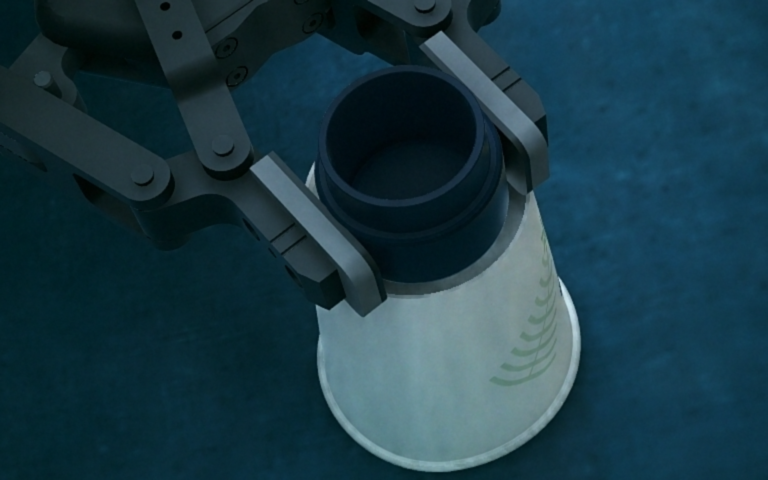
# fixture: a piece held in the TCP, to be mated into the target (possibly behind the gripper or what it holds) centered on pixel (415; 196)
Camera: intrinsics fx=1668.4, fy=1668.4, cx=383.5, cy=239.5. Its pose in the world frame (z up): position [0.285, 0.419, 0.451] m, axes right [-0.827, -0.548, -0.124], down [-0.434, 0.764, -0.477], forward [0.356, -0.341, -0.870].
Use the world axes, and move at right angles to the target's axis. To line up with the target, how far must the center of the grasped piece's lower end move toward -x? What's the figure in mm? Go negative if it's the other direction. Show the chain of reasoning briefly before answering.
Move to the right ≈ -0.2 mm, along [-0.73, -0.69, 0.00]
Move further from the camera ≈ 5.9 mm, along [0.69, -0.73, 0.00]
x: -0.2 × -0.73 + 5.9 × 0.69 = 4.2 mm
=> -4.2
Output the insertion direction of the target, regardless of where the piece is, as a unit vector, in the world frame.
[0.00, 0.00, -1.00]
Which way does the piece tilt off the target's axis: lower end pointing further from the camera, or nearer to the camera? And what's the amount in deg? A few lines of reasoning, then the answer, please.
Lower end at (418, 206)
30 mm back along its center line: (401, 136)
If it were straight, that would be at (403, 137)
The difference has a component of 1.2 px further from the camera
At about 3.95 px/mm, that's 1.2 / 3.95 = 0.3 mm
Its back end leans asin(0.3 / 30) = 1° that way, so its lower end points nearer to the camera
=> Nearer, 1°
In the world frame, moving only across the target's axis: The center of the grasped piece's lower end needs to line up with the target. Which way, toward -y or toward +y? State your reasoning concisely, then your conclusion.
Move to the right ≈ -0.2 mm, along [-0.73, -0.69, 0.00]
Move further from the camera ≈ 5.9 mm, along [0.69, -0.73, 0.00]
y: -0.2 × -0.69 + 5.9 × -0.73 = -4.2 mm
=> -y
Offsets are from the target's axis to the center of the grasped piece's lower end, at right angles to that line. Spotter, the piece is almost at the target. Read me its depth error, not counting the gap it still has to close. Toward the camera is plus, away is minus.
+5.9 mm
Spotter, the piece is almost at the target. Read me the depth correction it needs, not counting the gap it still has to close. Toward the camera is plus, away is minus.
-5.9 mm
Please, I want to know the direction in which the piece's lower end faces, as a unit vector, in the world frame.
[-0.02, 0.00, -1.00]
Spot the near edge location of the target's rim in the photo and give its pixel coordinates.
(436, 293)
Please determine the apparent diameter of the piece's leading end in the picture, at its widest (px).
180 px
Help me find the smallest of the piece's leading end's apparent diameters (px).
153 px
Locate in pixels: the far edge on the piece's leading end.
(402, 133)
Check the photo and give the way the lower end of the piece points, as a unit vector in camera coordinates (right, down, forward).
[0.14, 0.48, 0.86]
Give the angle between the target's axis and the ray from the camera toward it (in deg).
31°
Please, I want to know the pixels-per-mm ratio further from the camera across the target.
3.7
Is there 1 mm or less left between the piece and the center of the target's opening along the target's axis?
No
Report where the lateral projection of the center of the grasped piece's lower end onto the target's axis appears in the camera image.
(413, 185)
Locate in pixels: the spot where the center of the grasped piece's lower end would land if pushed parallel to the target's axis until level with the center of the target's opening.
(420, 217)
